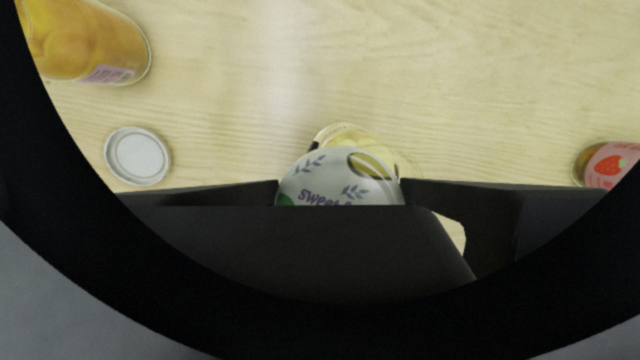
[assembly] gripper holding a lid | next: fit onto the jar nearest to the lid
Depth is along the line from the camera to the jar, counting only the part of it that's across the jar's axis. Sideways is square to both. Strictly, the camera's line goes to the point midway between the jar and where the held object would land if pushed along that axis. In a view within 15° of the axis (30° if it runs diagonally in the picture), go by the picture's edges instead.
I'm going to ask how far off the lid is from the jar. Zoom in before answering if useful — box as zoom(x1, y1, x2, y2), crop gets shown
zoom(90, 0, 450, 360)
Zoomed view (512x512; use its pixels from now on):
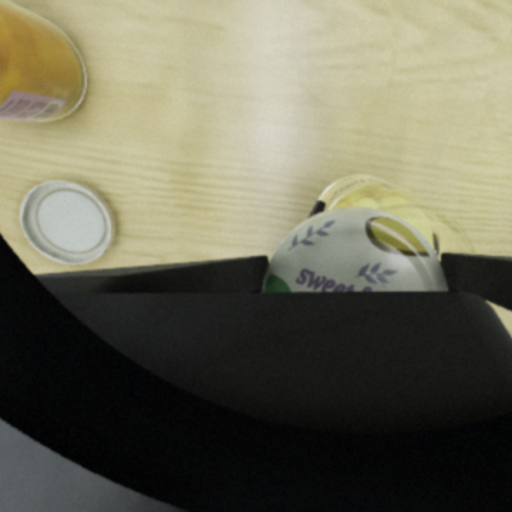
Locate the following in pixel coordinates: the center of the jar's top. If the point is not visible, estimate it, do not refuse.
(410, 284)
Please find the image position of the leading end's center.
(353, 294)
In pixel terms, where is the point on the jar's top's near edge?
(375, 222)
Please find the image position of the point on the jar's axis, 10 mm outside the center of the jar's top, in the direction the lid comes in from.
(419, 296)
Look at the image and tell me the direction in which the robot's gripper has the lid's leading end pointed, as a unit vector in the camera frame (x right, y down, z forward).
[0.09, -0.28, 0.96]
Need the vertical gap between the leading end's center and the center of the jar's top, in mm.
8.2
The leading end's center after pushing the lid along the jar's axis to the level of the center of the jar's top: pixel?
(350, 285)
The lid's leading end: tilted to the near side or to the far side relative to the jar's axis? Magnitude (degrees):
6.0° to the far side
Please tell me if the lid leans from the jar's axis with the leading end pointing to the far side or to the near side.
Far side
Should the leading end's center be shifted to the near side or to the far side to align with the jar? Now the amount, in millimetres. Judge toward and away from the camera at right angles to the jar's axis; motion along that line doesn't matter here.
11.6 mm to the far side
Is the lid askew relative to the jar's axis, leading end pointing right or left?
Right
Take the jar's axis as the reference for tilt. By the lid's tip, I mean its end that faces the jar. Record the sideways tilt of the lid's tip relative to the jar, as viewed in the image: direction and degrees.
Right, 7.9°
